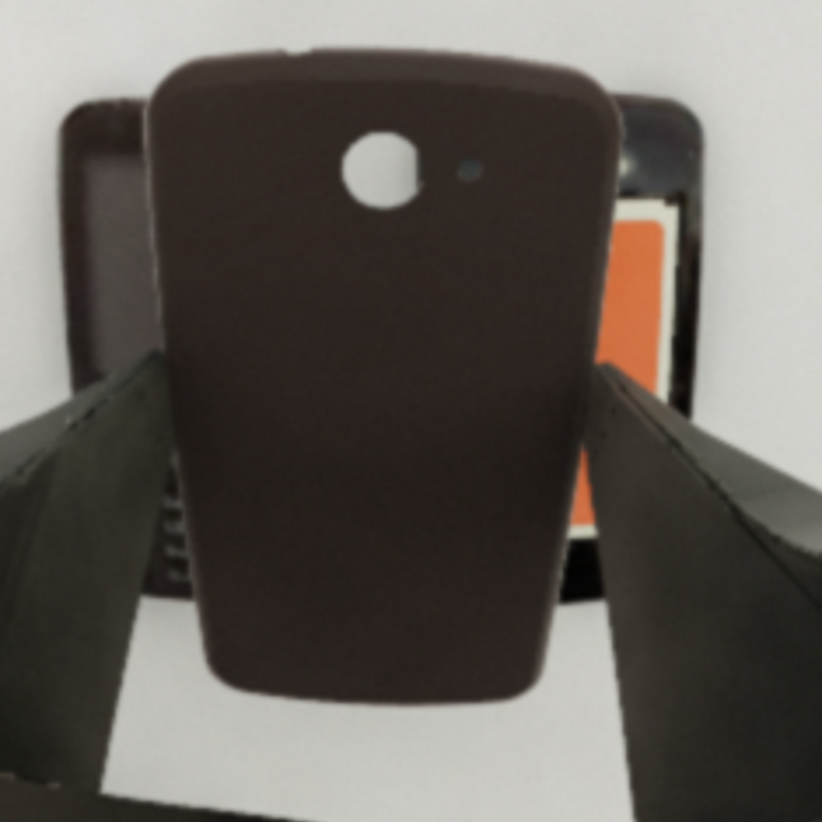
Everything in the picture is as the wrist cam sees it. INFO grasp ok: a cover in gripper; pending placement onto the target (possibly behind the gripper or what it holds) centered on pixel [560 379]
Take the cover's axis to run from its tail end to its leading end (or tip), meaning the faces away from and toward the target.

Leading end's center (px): (377, 440)
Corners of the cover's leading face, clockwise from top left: (146, 45), (624, 56), (536, 688), (212, 677)
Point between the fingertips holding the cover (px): (378, 350)
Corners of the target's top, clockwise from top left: (442, 197), (680, 193), (658, 534), (443, 545)
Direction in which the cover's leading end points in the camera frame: [0.03, -0.35, 0.94]
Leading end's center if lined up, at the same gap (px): (616, 490)
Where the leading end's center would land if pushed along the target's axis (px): (383, 338)
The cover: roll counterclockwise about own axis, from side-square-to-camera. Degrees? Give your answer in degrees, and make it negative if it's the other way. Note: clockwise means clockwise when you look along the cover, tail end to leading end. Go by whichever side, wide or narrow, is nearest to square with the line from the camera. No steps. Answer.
2
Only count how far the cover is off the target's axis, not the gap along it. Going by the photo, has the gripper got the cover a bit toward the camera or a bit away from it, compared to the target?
A bit toward the camera, 21 mm.
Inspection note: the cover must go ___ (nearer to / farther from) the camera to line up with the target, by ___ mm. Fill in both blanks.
Farther from, 21 mm
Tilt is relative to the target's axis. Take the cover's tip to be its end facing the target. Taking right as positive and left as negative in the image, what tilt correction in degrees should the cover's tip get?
-4°
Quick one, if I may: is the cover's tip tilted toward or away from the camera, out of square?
Toward
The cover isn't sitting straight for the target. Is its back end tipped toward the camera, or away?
Away
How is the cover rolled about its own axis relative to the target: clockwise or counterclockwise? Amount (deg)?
Clockwise, 2 deg
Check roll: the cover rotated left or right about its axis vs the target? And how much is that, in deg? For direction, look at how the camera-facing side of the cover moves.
Right, 2 deg
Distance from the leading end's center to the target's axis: 43 mm
